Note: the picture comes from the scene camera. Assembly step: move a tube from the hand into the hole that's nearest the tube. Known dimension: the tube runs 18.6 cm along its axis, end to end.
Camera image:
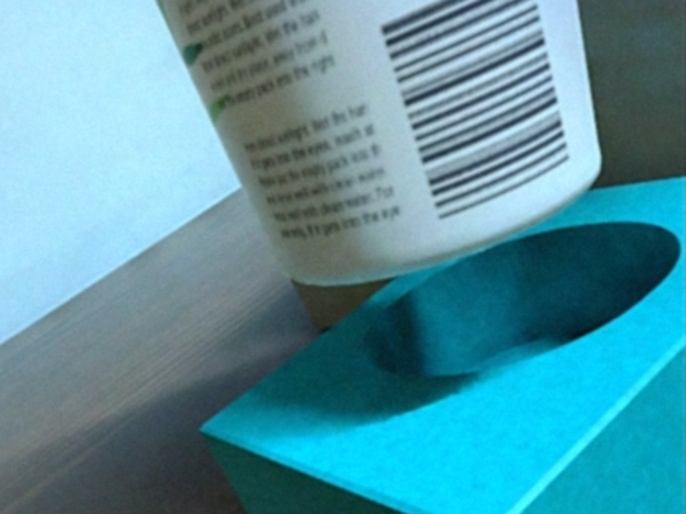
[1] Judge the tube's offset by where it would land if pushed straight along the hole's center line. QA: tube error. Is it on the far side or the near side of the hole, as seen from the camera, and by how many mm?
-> Near side, 9 mm
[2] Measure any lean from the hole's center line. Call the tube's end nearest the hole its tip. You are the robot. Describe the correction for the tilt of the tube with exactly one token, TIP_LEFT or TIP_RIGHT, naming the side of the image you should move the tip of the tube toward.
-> TIP_RIGHT
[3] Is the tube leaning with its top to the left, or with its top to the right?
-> Top to the right
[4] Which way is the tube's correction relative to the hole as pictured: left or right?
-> Right
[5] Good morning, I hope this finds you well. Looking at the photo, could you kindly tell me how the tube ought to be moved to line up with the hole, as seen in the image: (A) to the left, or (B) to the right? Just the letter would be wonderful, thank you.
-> B
